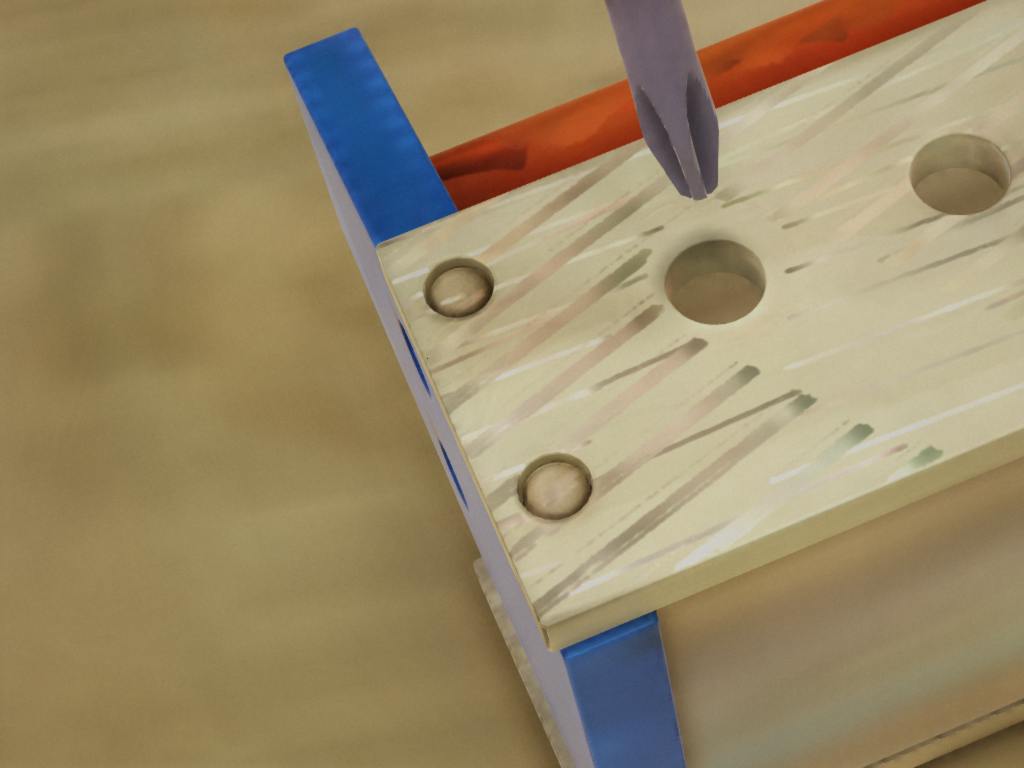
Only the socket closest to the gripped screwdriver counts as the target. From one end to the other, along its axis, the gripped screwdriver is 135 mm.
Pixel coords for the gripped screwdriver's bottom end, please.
(699, 191)

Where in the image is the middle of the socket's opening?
(715, 281)

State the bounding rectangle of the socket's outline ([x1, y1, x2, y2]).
[665, 239, 765, 323]

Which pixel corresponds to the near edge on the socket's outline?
(720, 323)

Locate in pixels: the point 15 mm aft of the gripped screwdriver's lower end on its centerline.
(675, 109)

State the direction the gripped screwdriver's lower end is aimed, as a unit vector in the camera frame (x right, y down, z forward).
[0.27, 0.67, 0.69]

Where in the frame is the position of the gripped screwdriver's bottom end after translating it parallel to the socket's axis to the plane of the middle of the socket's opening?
(711, 296)

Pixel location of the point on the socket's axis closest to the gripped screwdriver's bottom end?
(704, 175)

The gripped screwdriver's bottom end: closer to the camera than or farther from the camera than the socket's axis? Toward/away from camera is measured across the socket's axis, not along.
Closer

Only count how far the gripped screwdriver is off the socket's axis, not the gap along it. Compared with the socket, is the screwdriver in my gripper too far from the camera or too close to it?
It's too close to the camera.

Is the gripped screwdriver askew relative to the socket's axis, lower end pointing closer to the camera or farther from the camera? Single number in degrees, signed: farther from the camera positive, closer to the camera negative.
-14

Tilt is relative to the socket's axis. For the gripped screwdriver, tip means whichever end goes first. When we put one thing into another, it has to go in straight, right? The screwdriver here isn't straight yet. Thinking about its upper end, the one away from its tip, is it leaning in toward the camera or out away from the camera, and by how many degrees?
Out away from the camera, 14 degrees.

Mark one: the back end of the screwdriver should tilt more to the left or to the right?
right

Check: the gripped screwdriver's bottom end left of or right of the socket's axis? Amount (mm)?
0.8 mm left

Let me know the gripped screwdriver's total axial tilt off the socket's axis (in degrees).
16
